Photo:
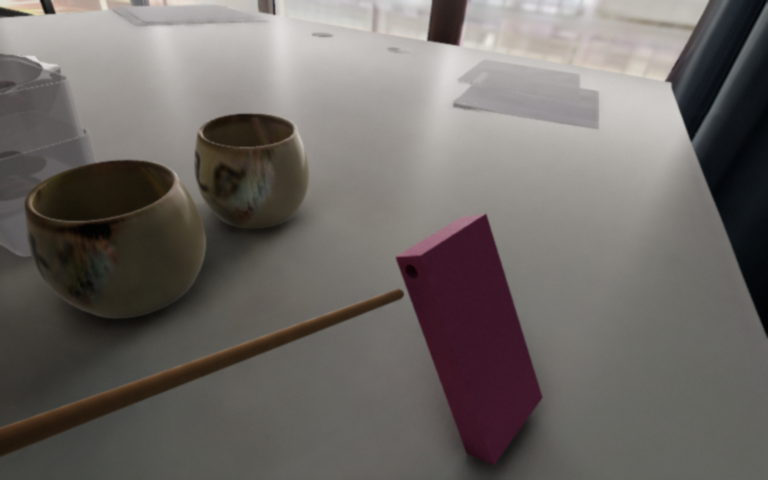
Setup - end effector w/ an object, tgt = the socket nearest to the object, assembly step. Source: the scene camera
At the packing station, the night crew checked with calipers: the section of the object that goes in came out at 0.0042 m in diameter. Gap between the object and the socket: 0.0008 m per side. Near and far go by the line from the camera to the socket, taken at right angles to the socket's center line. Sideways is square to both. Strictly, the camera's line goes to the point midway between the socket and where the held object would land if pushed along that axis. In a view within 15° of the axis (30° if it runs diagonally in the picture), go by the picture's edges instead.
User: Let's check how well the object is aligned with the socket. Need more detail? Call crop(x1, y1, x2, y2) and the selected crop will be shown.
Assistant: crop(320, 250, 440, 370)
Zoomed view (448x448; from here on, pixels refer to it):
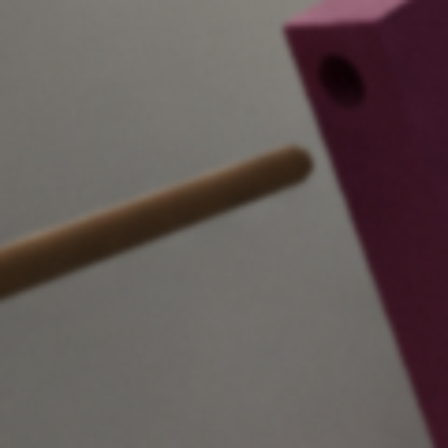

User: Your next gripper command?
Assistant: Swing the object's tail end 12.3 degrees toward the bottom of the picture and 6.2 degrees to the near side, pivoting on its leading end. Shift the object 4 mm toward the top of the picture and 3 mm to the near side. Then guide it straight in.
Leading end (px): (308, 158)
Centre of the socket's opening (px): (341, 81)
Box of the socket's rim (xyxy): [318, 54, 365, 109]
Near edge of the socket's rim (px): (357, 70)
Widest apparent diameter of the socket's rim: 61 px
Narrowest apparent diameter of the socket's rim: 38 px
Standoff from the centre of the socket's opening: 7 mm
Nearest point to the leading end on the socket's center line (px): (296, 112)
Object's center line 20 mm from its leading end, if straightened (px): (157, 264)
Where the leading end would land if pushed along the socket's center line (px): (353, 127)
